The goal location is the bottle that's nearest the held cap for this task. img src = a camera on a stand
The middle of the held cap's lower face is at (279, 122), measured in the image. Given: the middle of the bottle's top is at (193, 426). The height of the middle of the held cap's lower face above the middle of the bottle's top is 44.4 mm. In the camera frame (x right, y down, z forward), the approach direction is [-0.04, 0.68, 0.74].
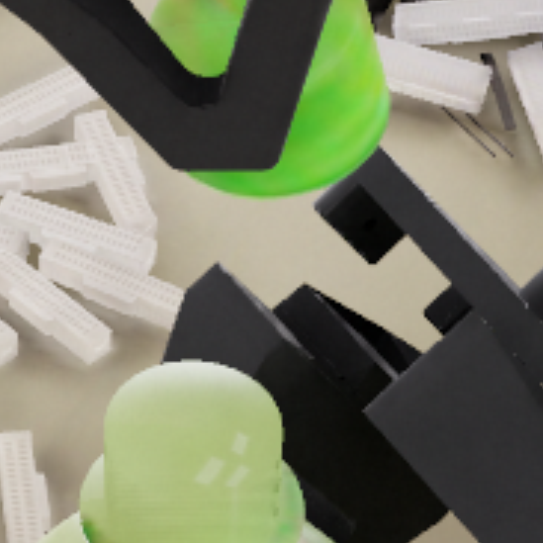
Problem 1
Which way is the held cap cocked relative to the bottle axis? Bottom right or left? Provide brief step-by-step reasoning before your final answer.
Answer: Bottom at (279, 122)
10 mm back along its center line: (267, 67)
If it were straight, that would be at (282, 68)
The difference has a component of 15.2 px left
At about 7.62 px/mm, that's 15.2 / 7.62 = 2.0 mm
Its top leans asin(2.0 / 10) = 12° that way, so its bottom points right
=> Right
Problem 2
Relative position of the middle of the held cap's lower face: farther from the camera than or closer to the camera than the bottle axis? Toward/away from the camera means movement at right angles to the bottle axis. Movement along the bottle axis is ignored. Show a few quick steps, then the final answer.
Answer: Bottom at (279, 122), bottle at (193, 426)
Gap along the axis ≈ 44.4 mm
Pushed straight on, it lands at (266, 350)
Its miss has a component of 79.3 px farther from the camera
Scale that way ≈ 5.4 px/mm
Offset = 79.3 / 5.4 = 14.7 mm
=> Farther
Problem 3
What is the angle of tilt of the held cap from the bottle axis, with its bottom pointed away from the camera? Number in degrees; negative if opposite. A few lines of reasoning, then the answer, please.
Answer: Bottom at (279, 122)
10 mm back along its center line: (267, 67)
If it were straight, that would be at (282, 68)
The difference has a component of 1.4 px farther from the camera
At about 5.37 px/mm, that's 1.4 / 5.37 = 0.3 mm
Its top leans asin(0.3 / 10) = 2° that way, so its bottom points closer to the camera
=> -2
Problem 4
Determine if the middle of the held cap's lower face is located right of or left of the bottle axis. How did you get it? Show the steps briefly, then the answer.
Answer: Bottom at (279, 122), bottle at (193, 426)
Gap along the axis ≈ 44.4 mm
Pushed straight on, it lands at (266, 350)
Its miss has a component of 69.5 px right
Scale that way ≈ 7.34 px/mm
Offset = 69.5 / 7.34 = 9.5 mm
=> Right
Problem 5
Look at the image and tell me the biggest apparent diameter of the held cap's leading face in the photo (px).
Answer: 226
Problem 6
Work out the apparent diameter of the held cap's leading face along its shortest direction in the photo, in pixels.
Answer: 153
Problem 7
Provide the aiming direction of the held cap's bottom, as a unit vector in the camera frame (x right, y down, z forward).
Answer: [0.16, 0.69, 0.70]
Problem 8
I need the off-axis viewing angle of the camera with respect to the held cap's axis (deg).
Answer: 47
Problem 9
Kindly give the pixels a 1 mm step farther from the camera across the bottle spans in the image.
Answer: 5.5
